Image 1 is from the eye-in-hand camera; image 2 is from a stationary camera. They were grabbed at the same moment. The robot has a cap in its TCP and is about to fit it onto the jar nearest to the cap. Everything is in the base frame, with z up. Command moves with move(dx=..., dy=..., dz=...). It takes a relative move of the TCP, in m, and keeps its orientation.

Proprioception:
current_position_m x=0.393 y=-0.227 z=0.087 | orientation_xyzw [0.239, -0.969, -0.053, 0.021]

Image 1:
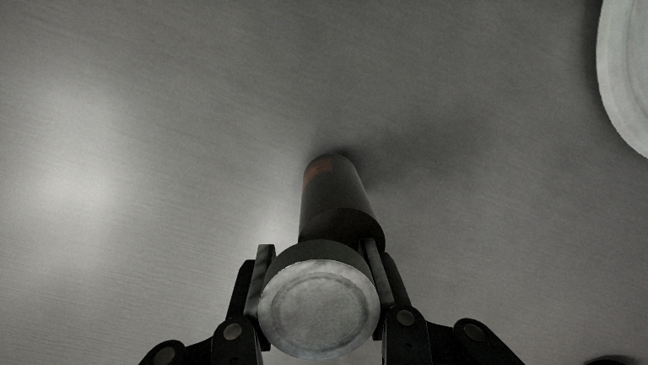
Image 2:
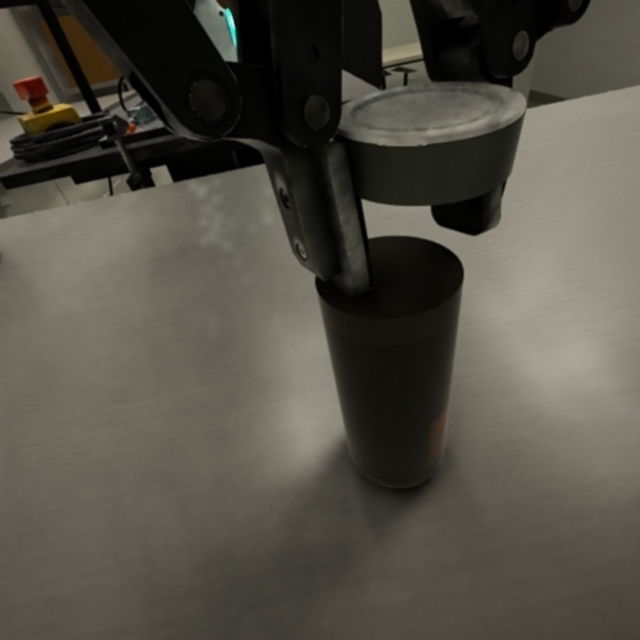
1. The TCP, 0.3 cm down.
move(dx=0.000, dy=0.000, dz=-0.003)
